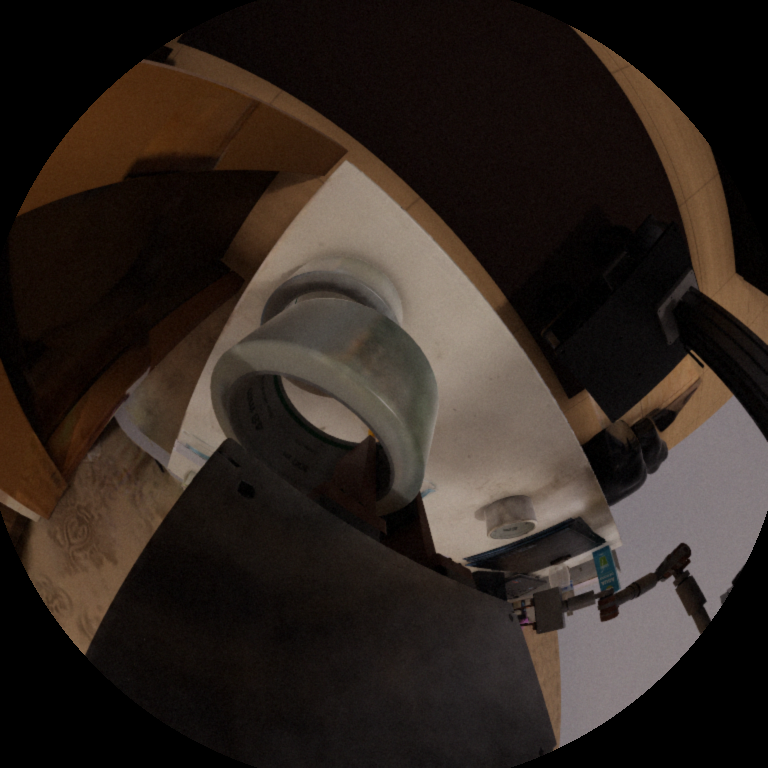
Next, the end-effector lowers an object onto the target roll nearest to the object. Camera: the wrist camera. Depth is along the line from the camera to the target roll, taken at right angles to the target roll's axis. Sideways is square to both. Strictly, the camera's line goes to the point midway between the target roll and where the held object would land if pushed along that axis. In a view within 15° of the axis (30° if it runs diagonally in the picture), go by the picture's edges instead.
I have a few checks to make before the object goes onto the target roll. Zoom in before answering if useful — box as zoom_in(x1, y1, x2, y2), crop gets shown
zoom_in(190, 190, 500, 500)
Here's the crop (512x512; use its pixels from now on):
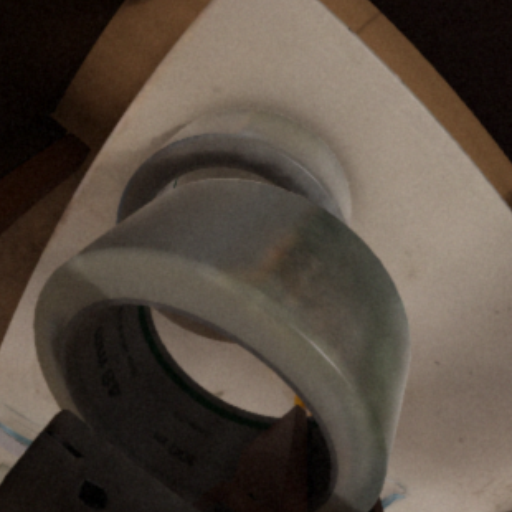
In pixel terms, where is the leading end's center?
(249, 332)
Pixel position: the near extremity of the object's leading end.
(307, 197)
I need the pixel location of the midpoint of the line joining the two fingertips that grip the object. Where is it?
(308, 461)
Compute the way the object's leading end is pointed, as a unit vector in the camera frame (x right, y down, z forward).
[0.27, -0.56, 0.78]
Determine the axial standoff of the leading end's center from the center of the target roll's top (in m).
0.0487 m
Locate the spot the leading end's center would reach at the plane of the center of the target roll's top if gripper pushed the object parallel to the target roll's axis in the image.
(271, 257)
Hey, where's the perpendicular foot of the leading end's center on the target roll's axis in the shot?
(193, 327)
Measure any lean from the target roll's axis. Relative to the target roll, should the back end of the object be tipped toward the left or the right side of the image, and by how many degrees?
Toward the right side, 12 degrees
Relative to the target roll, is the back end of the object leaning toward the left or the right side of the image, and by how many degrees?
Toward the left side, 12 degrees
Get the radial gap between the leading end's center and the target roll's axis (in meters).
0.0196 m
